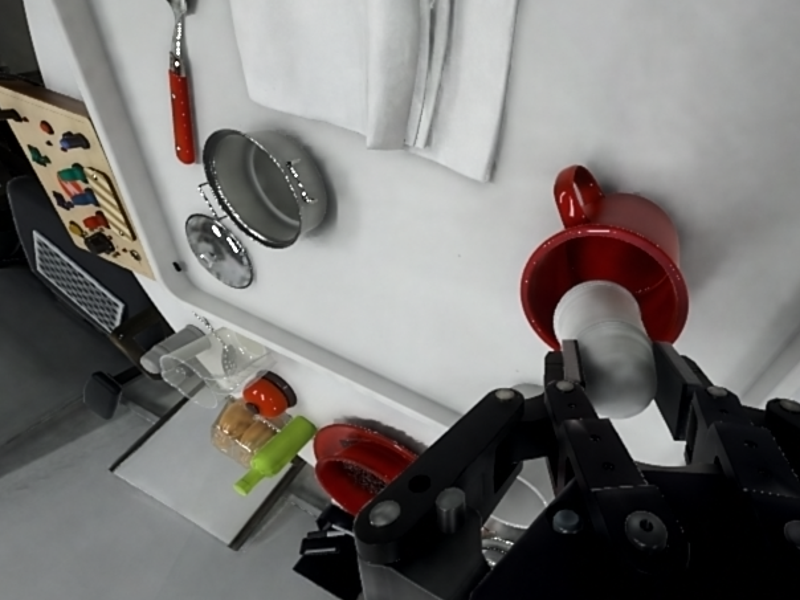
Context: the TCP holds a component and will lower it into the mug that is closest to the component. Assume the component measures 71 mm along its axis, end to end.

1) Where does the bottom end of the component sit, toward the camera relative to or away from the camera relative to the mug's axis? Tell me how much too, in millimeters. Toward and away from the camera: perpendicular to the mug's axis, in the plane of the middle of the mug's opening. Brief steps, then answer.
Leading end at (596, 321), mug at (598, 305)
Gap along the axis ≈ 9.8 mm
Pushed straight in, it lands at (600, 311)
Its miss has a component of 4.6 px away from the camera
Scale that way ≈ 1.51 px/mm
Offset = 4.6 / 1.51 = 3.0 mm
=> away, 3.0 mm
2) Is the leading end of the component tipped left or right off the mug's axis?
left
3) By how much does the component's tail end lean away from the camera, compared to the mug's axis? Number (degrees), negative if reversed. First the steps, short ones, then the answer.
Leading end at (596, 321)
50 mm back along its center line: (612, 364)
If it were straight, that would be at (574, 383)
The difference has a component of 25.4 px toward the camera
At about 1.74 px/mm, that's 25.4 / 1.74 = 14.6 mm
Its tail end leans asin(14.6 / 50) = 17° that way, so its leading end points away from the camera
=> -17
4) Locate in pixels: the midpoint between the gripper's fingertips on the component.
(610, 362)
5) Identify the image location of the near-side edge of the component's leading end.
(607, 280)
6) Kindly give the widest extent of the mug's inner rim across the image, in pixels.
154 px
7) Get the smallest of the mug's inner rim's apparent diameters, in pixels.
125 px
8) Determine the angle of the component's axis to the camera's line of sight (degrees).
23 deg
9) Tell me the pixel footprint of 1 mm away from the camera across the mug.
1.5
